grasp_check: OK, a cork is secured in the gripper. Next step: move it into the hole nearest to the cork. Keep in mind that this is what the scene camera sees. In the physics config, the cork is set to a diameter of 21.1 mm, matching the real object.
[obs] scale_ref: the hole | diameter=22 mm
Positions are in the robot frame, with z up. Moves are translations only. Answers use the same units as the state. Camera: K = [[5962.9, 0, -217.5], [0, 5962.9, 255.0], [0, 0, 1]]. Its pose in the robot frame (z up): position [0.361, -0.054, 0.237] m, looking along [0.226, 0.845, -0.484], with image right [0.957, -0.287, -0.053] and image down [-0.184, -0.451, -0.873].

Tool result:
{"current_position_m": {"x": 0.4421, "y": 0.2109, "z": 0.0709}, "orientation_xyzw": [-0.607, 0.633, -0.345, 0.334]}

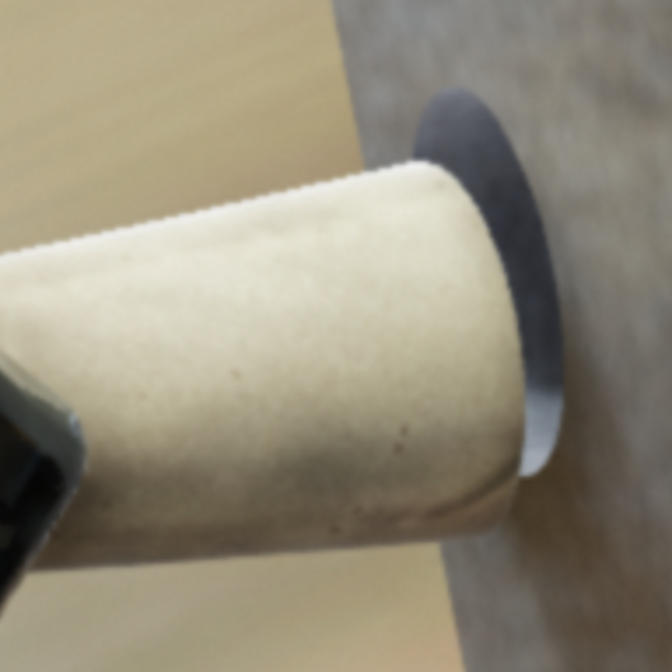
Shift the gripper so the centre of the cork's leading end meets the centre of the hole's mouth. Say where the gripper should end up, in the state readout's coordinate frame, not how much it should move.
{"x": 0.4456, "y": 0.2143, "z": 0.0727}
